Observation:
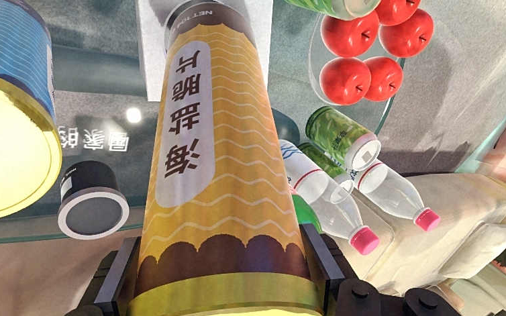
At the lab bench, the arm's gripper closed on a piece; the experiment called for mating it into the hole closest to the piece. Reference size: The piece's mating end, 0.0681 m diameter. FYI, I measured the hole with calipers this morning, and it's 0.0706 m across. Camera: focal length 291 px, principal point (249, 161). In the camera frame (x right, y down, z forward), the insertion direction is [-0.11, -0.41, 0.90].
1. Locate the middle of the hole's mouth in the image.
(204, 45)
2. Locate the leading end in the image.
(212, 46)
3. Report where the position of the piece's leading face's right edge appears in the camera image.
(255, 46)
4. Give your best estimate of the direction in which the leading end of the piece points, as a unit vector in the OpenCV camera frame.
[-0.11, -0.77, 0.63]
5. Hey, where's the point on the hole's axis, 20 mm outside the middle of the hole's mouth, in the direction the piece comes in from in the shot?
(203, 46)
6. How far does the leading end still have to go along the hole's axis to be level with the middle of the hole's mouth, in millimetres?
Hard to tell when looking along the axis: probably 3 to 31 mm. A look from the side would settle it.
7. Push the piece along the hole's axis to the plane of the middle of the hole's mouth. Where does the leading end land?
(212, 45)
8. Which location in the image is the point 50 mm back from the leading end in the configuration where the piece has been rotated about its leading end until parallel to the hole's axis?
(212, 50)
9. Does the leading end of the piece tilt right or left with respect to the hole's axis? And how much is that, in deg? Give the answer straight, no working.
0°
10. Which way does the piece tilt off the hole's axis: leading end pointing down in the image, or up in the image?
up
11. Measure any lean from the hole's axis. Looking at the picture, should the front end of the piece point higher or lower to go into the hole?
lower
